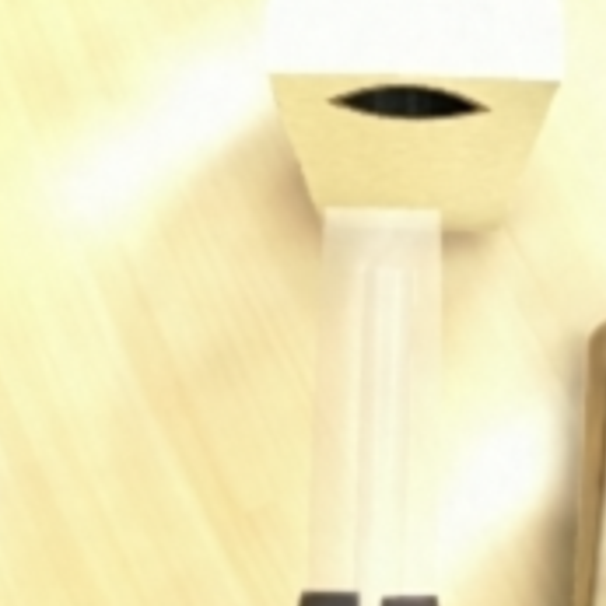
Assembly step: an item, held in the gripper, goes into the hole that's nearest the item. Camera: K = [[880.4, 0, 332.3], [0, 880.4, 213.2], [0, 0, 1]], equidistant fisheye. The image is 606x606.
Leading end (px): (382, 208)
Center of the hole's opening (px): (408, 103)
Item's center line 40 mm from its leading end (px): (374, 535)
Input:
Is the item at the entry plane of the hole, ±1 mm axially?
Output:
No
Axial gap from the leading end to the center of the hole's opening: 15.5 mm
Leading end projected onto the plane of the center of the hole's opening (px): (386, 86)
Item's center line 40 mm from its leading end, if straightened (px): (366, 554)
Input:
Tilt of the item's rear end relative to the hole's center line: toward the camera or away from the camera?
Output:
Away
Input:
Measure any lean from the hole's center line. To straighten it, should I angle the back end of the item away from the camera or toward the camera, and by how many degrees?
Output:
Toward the camera, 14 degrees
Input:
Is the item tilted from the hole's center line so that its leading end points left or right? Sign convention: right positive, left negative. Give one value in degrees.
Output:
-1
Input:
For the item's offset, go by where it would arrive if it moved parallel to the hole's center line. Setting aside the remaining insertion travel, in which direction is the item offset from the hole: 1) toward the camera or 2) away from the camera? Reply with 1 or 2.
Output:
1
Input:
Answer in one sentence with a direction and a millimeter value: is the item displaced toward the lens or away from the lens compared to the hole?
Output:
It is displaced 5.1 mm toward the lens.
